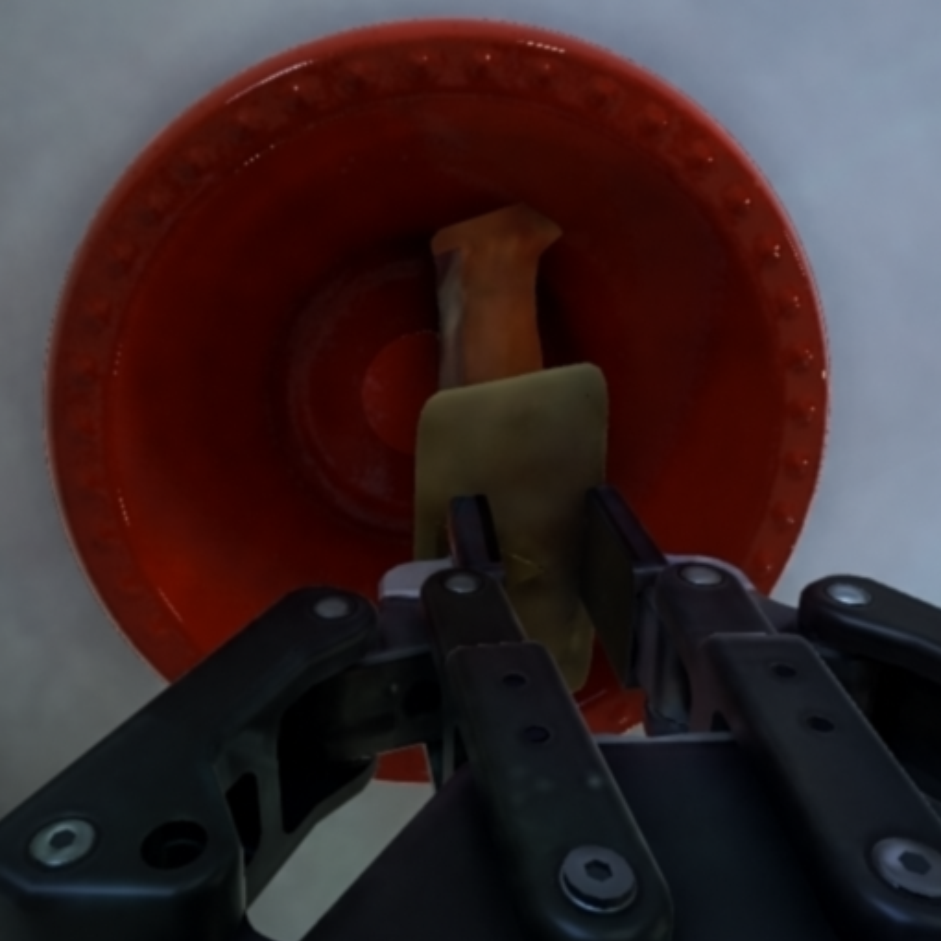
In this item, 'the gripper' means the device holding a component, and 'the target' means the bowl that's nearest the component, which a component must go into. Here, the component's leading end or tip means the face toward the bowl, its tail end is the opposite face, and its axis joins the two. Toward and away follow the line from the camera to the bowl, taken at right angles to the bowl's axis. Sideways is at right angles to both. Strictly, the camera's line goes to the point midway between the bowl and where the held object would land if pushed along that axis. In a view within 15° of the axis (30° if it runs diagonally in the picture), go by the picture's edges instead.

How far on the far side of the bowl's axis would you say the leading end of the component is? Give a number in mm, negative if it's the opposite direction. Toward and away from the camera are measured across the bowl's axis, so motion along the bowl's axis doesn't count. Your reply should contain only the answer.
+20.5
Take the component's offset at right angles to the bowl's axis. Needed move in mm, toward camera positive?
20.5 mm
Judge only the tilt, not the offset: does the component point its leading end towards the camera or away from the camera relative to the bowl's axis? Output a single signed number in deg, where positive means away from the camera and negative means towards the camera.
-3.4
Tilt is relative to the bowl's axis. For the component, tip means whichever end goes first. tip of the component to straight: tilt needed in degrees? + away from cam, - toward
+3.4°
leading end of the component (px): x=506, y=537
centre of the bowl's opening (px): x=448, y=444
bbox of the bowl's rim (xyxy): [112, 101, 769, 733]
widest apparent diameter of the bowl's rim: 664 px
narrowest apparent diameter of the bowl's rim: 629 px
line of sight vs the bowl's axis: 16.8°
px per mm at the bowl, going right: 5.3
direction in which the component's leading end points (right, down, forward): [-0.07, -0.31, 0.95]
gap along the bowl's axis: 3.4 mm
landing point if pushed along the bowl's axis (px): x=503, y=530
